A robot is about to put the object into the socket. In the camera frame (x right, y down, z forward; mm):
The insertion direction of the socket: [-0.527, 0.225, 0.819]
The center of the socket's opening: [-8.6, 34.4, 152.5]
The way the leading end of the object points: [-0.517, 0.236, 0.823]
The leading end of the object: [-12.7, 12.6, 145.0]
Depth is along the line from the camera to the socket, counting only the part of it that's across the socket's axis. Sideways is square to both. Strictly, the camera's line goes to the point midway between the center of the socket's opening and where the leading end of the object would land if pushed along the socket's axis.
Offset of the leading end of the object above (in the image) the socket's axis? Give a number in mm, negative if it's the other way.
20.9

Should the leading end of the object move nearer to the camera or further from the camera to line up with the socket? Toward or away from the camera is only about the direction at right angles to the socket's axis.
further

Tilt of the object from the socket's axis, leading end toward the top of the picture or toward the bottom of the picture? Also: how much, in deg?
down, 1°

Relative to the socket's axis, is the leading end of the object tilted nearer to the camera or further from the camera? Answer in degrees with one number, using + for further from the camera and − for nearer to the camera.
1
